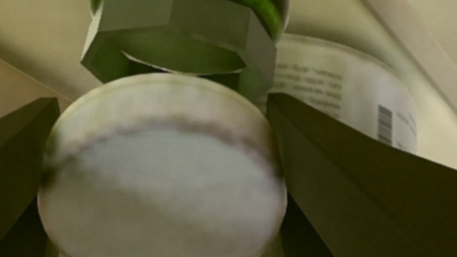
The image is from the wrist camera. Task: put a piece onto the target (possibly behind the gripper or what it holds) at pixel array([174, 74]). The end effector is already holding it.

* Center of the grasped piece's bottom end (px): [162, 166]
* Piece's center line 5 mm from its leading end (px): [162, 192]
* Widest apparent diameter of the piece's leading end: 236 px
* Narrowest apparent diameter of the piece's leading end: 172 px
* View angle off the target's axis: 64°
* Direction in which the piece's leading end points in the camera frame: [0.00, -0.60, 0.80]
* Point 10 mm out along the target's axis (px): [162, 139]
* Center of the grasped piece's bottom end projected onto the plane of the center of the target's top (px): [176, 86]

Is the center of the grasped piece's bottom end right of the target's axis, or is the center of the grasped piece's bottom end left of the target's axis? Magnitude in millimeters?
Right, 0.6 mm

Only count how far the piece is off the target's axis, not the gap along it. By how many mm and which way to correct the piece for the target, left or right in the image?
0.6 mm left

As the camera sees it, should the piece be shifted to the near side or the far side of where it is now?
the near side

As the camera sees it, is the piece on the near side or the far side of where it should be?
the far side

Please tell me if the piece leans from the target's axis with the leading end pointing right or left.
Left

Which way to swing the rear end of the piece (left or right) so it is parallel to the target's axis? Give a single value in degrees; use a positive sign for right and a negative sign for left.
-7

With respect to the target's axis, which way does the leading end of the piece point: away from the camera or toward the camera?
Away

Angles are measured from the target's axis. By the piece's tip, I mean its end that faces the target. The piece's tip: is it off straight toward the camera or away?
Away, by 27°.
